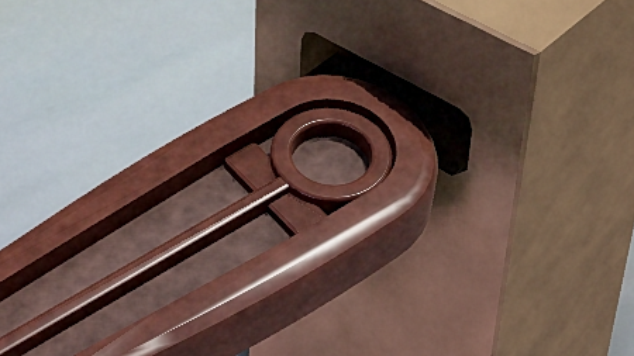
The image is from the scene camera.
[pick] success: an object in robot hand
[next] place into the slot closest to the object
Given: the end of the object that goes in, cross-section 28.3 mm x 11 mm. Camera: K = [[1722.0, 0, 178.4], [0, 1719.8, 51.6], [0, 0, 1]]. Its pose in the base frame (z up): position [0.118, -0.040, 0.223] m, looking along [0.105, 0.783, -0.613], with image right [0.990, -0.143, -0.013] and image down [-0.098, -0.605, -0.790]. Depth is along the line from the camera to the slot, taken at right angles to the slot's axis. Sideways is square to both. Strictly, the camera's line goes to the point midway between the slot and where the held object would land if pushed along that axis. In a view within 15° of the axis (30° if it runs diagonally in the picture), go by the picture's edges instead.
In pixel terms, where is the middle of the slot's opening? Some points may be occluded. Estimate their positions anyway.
[382, 103]
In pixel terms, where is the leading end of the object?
[409, 126]
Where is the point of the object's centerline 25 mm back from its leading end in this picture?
[263, 211]
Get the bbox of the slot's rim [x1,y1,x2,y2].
[299, 25, 473, 183]
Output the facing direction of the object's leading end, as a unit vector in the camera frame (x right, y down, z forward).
[0.81, -0.42, 0.41]
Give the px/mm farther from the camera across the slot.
4.6
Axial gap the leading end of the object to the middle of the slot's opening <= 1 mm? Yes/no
Yes
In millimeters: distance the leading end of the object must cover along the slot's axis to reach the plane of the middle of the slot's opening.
1.0 mm
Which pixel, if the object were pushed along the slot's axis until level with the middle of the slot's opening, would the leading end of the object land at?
[413, 122]
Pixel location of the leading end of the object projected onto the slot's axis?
[377, 106]
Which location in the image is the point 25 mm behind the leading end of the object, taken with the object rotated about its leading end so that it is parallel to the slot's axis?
[290, 220]
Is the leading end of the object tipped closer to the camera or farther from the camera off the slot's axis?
Closer
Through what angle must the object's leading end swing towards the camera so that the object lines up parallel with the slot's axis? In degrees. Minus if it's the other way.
-10
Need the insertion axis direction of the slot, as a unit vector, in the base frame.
[0.78, 0.63, 0.00]
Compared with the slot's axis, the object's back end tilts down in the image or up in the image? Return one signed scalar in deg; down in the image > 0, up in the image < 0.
-7
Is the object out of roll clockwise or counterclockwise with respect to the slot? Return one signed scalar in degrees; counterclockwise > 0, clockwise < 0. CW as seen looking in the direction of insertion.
-7
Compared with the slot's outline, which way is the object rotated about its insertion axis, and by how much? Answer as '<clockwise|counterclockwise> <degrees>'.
clockwise 7
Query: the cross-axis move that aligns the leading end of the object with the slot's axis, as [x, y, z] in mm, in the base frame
[-3.4, 4.2, 0.5]
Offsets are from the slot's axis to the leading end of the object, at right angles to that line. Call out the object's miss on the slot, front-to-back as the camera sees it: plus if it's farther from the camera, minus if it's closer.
-2.6 mm
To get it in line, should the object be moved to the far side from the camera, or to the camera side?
To the far side from the camera, 2.6 mm.
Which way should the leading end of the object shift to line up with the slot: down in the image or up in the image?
Up
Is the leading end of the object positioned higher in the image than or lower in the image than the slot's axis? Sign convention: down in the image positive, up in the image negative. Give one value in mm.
+4.7
